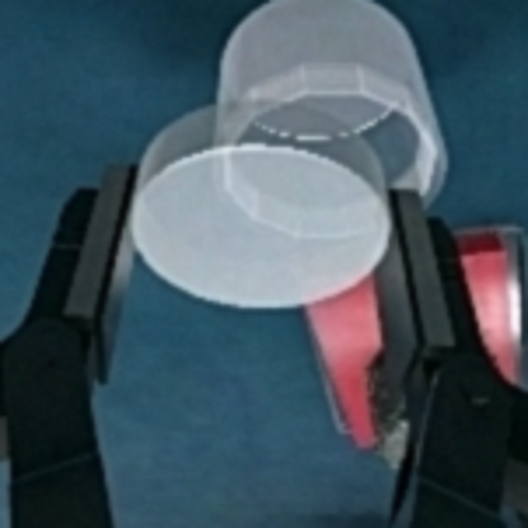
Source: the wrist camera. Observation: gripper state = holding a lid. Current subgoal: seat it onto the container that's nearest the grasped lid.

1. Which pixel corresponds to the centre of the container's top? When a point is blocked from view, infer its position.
(328, 170)
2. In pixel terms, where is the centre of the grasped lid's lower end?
(260, 190)
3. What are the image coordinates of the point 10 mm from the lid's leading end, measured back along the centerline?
(259, 227)
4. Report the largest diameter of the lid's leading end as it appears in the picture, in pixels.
245
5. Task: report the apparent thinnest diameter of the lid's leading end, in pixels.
163
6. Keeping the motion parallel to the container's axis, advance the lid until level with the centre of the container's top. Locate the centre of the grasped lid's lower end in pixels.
(261, 179)
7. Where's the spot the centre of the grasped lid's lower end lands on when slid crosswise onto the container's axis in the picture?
(329, 180)
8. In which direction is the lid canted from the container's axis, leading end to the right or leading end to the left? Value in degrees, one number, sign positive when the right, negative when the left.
1
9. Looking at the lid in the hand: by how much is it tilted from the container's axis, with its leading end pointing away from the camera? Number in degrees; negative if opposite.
-1
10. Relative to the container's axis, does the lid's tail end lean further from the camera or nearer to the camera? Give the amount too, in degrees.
1° further
